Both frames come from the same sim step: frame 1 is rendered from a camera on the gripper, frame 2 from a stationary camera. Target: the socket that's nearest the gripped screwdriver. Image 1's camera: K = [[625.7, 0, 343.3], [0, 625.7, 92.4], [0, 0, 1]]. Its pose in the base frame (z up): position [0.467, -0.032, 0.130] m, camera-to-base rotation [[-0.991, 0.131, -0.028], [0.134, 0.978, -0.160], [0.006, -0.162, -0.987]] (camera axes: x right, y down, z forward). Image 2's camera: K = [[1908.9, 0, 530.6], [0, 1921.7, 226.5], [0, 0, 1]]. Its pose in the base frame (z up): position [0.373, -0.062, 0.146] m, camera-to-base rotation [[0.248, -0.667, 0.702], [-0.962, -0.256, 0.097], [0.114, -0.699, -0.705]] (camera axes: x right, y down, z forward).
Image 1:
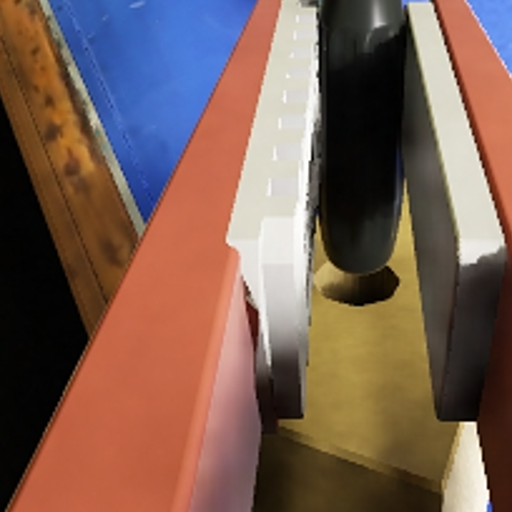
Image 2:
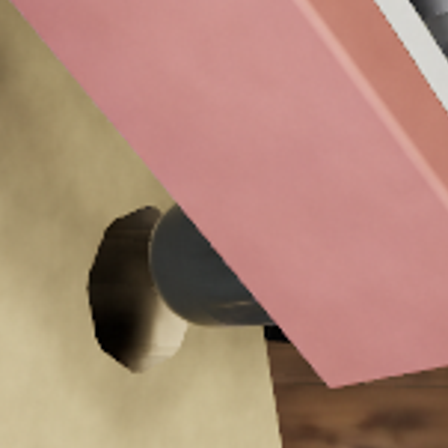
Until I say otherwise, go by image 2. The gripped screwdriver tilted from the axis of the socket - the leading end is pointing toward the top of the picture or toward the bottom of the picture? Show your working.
Leading end at (185, 266)
10 mm back along its center line: (279, 243)
If it were straight, that would be at (292, 271)
The difference has a component of 26.4 px toward the top of the picture
At about 13.81 px/mm, that's 26.4 / 13.81 = 1.9 mm
Its tail end leans asin(1.9 / 10) = 11° that way, so its leading end points toward the bottom of the picture
Answer: down

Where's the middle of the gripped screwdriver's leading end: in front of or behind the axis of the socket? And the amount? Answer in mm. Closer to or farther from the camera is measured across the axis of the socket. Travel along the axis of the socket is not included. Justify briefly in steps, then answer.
Image 2: leading end at (185, 266), socket at (144, 289)
Image 1: leading end at (358, 256), socket at (356, 279)
Let g be the gap along the axis, d the offset away from image 2's camera, and s the offset downward in image 2
s ≈ -1.9 mm
In image 2 it looks 2.9 mm out along the axis: 0.76 g + 0.65 d + 0.01 s = 2.9
In image 1 it looks 0.2 mm across the axis (right is positive): -0.77 d + 0.64 s = 0.2
Solving: g = 5.4 mm, d = -1.8 mm
Answer: in front, 1.8 mm

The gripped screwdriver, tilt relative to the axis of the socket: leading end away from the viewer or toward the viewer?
away
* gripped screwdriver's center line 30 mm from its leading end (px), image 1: (361, 68)
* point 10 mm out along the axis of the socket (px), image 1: (358, 218)
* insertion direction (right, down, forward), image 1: [-0.02, 0.96, 0.28]
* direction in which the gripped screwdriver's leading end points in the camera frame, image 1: [0.00, 0.87, 0.49]
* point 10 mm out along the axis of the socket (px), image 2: (246, 294)
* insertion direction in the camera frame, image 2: [-0.87, -0.02, 0.49]
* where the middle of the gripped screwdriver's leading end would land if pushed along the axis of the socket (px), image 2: (130, 264)
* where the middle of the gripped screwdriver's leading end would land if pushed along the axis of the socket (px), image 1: (357, 290)
